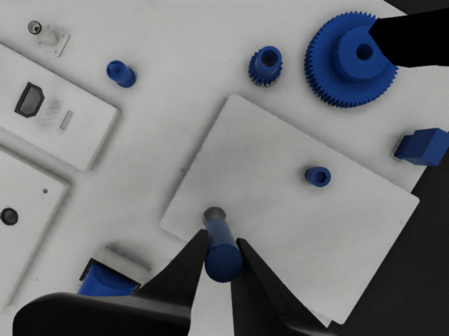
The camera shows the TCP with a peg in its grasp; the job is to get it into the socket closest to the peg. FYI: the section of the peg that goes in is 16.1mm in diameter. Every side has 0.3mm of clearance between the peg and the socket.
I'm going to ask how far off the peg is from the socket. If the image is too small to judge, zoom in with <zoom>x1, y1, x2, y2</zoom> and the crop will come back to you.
<zoom>140, 180, 270, 310</zoom>
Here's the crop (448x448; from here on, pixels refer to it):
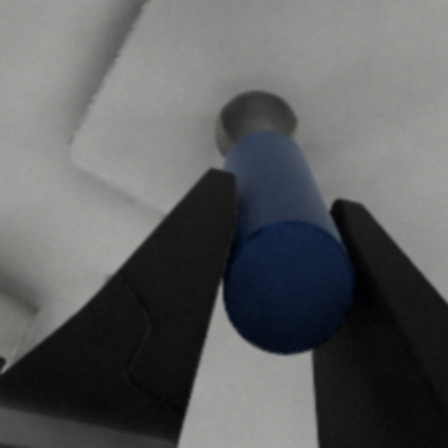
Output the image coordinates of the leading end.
(265, 173)
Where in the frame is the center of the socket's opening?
(256, 132)
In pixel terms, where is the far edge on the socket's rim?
(252, 173)
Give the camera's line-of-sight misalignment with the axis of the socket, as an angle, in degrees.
17°
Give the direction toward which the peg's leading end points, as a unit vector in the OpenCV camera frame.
[-0.09, 0.01, 1.00]
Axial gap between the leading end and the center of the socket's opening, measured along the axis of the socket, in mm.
13.7 mm
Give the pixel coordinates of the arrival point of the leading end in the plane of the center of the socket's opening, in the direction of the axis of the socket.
(267, 149)
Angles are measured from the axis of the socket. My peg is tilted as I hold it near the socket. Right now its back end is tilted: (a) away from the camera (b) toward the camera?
b
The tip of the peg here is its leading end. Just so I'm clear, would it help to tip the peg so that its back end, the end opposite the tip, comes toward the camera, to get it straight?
No
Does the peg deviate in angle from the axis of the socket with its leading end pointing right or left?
left
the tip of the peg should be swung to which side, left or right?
right
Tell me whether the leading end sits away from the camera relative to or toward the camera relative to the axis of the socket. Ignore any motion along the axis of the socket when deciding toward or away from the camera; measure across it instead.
away
